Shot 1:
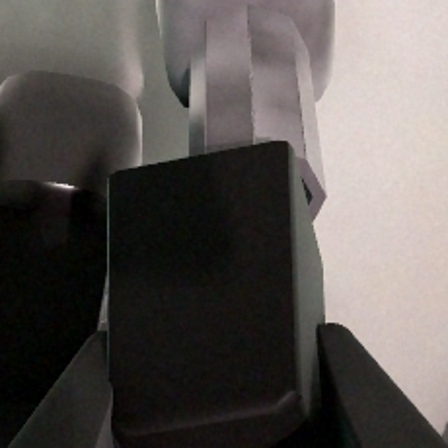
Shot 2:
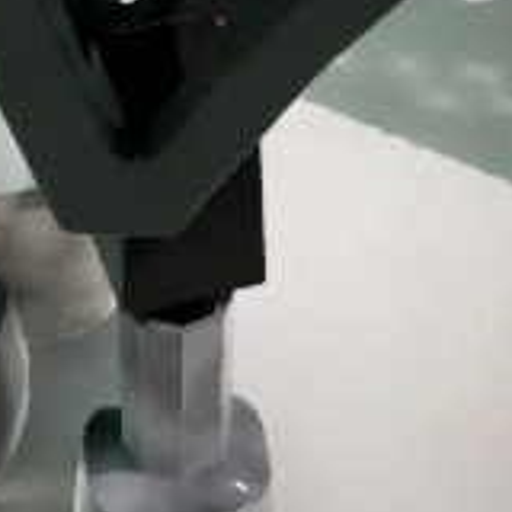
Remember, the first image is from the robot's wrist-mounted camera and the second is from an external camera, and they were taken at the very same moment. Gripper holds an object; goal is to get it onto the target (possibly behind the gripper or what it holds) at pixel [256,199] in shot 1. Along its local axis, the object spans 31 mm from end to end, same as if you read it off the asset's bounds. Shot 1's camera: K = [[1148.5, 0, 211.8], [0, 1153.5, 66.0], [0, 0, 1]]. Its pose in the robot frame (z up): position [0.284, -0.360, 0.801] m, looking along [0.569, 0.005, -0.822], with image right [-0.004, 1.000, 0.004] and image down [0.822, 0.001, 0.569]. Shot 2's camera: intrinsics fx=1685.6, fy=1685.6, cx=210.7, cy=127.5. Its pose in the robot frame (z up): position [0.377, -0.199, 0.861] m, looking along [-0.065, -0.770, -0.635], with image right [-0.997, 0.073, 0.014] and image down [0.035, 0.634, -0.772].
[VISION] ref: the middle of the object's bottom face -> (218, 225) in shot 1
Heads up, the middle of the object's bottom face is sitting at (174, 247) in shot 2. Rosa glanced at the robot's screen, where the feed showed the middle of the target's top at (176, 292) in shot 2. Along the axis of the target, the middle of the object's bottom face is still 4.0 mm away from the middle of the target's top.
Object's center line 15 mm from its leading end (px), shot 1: (220, 332)
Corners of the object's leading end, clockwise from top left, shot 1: (104, 173), (291, 137), (325, 273), (153, 303)
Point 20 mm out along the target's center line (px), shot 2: (176, 175)
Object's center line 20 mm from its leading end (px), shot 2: (174, 129)
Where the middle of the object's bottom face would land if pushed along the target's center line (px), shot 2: (174, 269)
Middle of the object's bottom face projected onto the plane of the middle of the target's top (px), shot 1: (218, 200)
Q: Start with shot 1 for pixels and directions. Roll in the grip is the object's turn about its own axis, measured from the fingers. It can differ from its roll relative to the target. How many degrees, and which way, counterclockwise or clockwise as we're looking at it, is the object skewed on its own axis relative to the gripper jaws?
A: 12 degrees counterclockwise
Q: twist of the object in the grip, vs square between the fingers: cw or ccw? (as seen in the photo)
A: ccw
